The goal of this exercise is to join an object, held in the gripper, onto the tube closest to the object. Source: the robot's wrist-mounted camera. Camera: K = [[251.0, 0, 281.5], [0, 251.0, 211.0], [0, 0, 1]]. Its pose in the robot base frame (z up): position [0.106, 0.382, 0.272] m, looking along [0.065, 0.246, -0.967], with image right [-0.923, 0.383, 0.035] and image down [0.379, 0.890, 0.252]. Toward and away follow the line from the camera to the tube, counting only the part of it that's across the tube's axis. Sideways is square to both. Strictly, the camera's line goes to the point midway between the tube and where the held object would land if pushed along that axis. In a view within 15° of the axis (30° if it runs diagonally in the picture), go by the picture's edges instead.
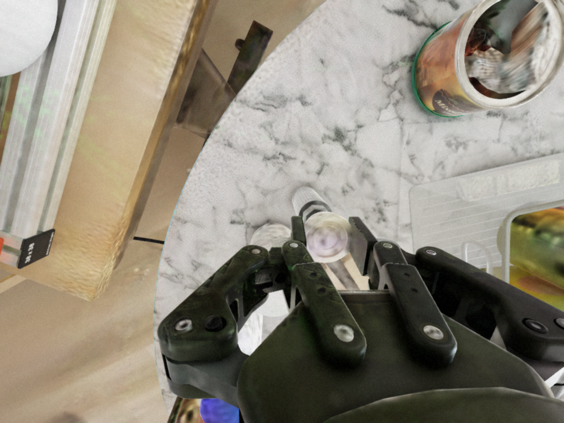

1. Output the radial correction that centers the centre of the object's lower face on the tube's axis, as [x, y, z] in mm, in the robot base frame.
[0.0, 1.7, 0.0]
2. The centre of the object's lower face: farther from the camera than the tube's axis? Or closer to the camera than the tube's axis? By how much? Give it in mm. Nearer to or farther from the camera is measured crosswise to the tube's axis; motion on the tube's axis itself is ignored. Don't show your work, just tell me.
1.7 mm closer
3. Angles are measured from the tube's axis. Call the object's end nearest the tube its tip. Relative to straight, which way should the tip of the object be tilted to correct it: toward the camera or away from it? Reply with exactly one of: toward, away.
away
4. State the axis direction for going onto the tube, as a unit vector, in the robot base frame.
[0.00, 0.00, -1.00]
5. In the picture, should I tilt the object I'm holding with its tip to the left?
Yes
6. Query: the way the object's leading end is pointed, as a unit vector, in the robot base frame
[-0.11, -0.12, -0.99]
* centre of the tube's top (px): (318, 221)
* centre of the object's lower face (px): (323, 230)
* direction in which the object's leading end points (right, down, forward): [0.02, -0.39, 0.92]
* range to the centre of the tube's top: 19.9 cm
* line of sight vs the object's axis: 29 deg
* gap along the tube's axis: 26.1 mm
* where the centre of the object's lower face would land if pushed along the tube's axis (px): (317, 219)
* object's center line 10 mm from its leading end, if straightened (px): (326, 235)
